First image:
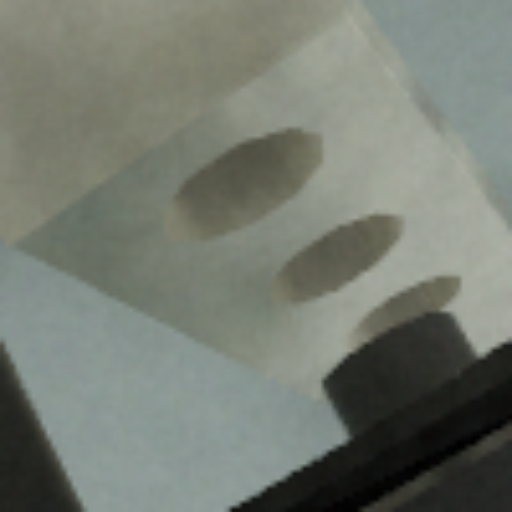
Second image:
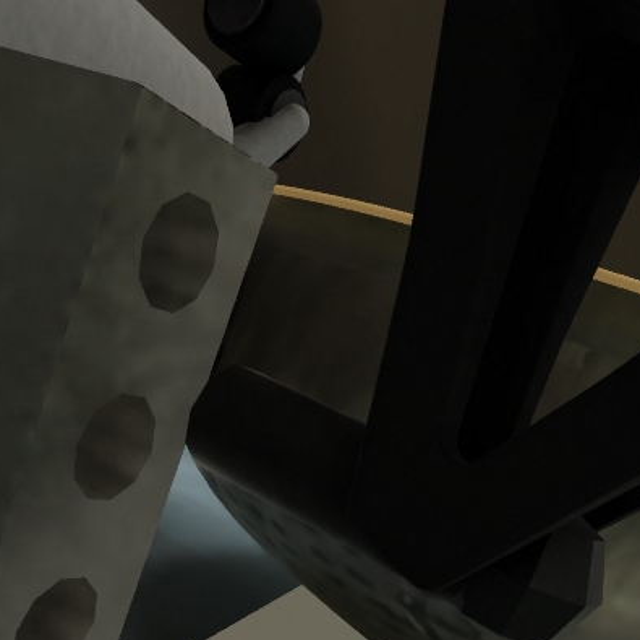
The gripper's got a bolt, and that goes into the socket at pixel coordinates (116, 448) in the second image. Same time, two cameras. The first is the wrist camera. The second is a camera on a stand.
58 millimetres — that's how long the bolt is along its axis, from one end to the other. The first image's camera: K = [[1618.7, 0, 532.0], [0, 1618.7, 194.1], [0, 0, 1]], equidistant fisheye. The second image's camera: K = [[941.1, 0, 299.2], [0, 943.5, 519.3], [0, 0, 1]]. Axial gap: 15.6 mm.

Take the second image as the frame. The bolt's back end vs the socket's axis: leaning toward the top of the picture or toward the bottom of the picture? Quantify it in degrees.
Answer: 3 deg down
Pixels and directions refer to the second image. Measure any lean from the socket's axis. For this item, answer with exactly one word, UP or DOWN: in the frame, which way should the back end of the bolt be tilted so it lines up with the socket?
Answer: UP
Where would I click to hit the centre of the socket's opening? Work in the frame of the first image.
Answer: (336, 260)
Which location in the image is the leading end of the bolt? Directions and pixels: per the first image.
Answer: (386, 352)
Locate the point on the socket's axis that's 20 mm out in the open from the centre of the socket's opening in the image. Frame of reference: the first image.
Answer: (425, 408)
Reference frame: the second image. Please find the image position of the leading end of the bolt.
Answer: (222, 415)
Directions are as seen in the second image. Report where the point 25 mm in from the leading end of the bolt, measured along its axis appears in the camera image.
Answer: (363, 487)
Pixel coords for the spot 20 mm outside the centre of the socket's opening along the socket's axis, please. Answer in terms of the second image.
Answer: (217, 498)
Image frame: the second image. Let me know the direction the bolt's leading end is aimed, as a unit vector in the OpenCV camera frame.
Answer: [-0.79, -0.43, 0.44]
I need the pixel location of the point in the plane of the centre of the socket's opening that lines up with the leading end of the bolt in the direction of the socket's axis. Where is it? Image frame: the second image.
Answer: (142, 379)
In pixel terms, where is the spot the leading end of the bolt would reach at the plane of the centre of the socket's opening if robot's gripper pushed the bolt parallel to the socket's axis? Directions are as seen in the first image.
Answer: (313, 231)
